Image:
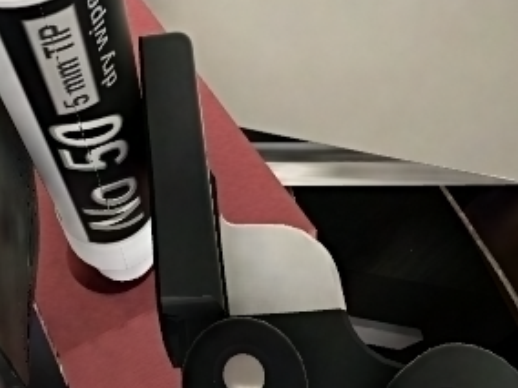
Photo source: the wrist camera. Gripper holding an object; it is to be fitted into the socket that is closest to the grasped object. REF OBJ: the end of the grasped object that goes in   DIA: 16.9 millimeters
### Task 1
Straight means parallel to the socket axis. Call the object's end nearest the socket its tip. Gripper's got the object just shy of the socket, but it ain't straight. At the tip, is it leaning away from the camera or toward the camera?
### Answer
Away

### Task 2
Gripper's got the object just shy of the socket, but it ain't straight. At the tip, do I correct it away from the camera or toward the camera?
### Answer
Toward

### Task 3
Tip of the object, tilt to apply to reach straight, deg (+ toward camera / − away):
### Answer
11°

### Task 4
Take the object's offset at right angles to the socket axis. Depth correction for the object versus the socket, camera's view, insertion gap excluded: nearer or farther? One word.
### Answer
farther

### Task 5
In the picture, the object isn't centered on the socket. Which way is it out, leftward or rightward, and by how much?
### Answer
Rightward, 2.1 mm
